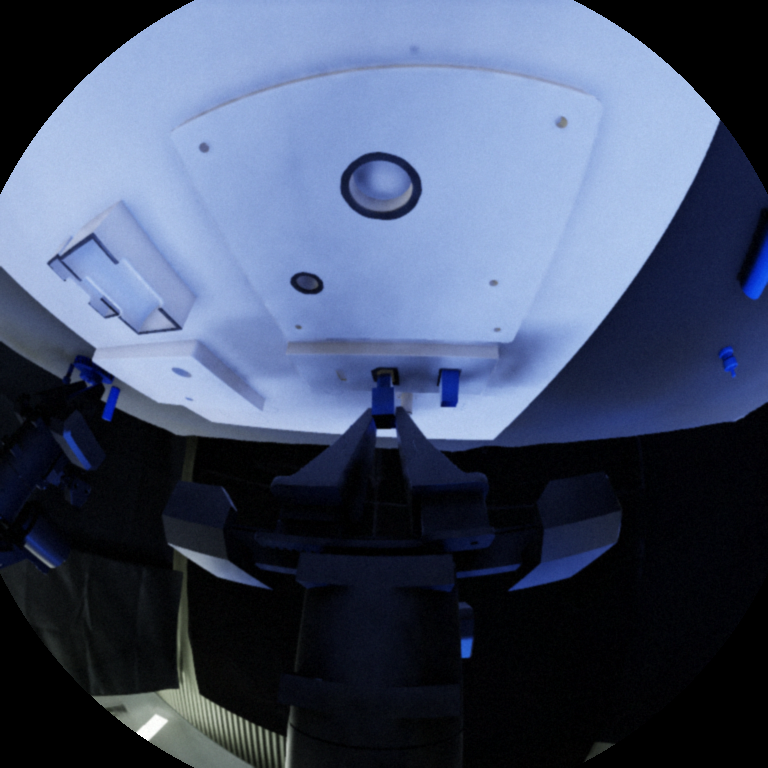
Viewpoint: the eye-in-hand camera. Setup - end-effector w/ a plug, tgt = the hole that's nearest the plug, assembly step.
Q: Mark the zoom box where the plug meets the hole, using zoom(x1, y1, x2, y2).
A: zoom(330, 320, 430, 420)
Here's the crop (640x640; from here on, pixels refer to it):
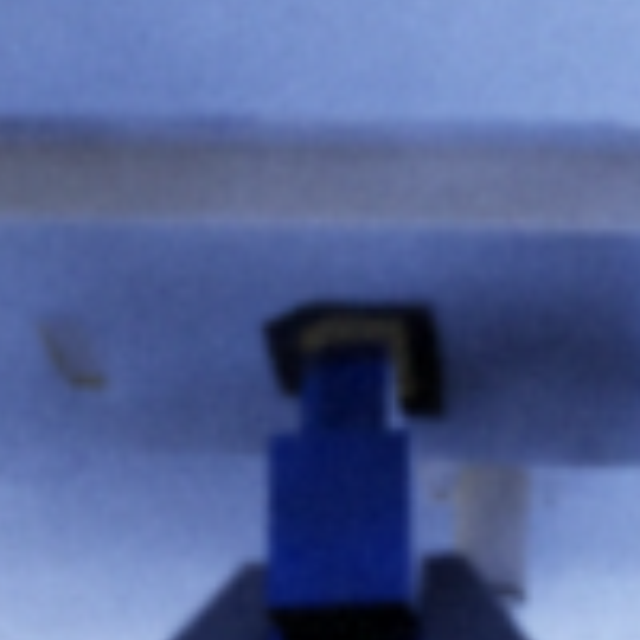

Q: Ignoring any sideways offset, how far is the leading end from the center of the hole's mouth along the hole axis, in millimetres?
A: 2.0 mm

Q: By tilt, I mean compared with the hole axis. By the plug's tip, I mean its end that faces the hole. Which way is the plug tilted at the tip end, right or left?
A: Left

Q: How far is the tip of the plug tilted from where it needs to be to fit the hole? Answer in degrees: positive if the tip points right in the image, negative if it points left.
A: -4°

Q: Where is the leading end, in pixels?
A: [353, 389]

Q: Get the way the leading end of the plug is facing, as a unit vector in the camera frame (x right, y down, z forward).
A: [0.00, -0.86, 0.51]

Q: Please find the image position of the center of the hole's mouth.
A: [359, 361]

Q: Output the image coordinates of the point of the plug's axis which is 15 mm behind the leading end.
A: [352, 534]

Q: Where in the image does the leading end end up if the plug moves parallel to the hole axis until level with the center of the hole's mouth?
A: [354, 370]

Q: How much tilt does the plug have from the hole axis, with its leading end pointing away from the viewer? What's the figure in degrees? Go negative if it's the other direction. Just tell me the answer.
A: 7

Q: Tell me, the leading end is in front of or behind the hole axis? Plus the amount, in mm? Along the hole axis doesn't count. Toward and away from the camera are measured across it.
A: 1.9 mm behind
